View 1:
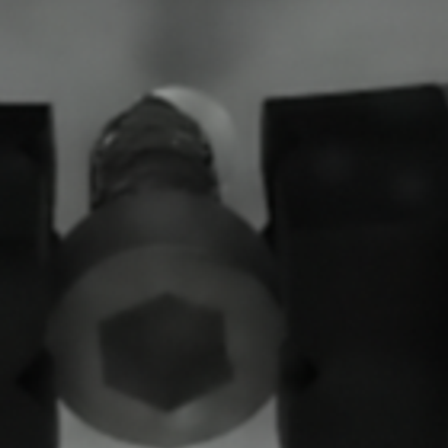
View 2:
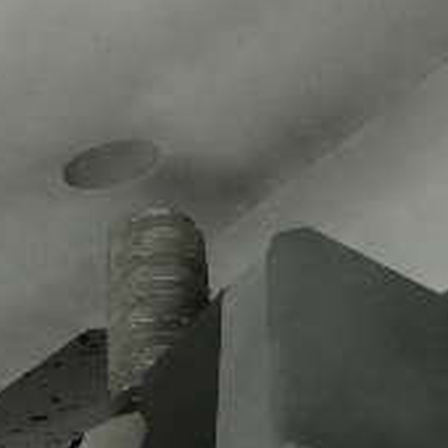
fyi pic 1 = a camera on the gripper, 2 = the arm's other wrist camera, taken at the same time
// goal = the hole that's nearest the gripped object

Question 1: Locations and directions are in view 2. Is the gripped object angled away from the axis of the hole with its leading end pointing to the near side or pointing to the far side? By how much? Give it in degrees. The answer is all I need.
21° to the far side
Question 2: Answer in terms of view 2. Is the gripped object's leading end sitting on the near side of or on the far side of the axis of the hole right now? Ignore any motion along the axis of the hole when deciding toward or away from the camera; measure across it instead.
near side
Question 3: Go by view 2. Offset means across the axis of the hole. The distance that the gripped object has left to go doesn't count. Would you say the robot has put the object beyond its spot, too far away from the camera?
No
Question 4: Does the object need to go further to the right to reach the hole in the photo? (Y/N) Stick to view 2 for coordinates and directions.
N
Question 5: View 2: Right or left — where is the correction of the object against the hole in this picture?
Left
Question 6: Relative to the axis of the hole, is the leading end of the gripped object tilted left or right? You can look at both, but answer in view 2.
right
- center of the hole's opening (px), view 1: x=174, y=147
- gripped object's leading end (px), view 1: x=151, y=157
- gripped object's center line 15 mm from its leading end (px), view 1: x=158, y=248
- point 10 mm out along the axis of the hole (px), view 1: x=205, y=149
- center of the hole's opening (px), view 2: x=112, y=167
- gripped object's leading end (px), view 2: x=155, y=240
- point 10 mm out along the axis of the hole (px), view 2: x=138, y=269
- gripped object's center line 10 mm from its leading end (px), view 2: x=160, y=337
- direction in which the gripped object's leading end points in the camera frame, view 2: [-0.06, -0.66, 0.75]
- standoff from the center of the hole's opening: 9 mm
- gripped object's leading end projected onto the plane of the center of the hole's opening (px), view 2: x=131, y=147
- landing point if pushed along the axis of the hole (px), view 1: x=127, y=154
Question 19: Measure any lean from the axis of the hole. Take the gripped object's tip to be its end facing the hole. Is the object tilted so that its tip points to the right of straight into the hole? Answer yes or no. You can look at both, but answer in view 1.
yes
